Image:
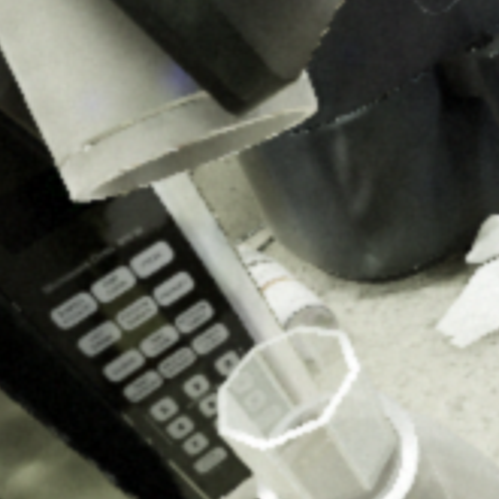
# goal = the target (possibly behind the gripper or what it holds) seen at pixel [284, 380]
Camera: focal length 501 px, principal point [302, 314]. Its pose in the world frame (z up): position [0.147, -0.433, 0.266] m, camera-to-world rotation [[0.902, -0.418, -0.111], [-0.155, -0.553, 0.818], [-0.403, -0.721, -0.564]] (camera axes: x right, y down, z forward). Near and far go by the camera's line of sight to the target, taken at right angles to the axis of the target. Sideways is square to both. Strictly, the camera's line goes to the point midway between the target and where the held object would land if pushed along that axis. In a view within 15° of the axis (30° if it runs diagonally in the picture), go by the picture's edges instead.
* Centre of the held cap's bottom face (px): [202, 159]
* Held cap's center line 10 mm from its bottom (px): [165, 77]
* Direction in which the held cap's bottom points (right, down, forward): [0.38, 0.89, 0.25]
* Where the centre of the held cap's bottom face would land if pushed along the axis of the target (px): [318, 360]
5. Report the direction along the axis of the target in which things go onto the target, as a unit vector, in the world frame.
[0.00, 0.00, -1.00]
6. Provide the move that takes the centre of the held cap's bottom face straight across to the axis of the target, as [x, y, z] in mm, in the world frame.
[-6.3, -1.2, 0.0]
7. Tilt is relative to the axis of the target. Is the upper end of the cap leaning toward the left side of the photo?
No
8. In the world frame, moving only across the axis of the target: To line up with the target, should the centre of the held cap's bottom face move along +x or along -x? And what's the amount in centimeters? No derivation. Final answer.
-x, 0.63 cm
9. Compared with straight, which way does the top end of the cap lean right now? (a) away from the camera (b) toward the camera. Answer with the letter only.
a
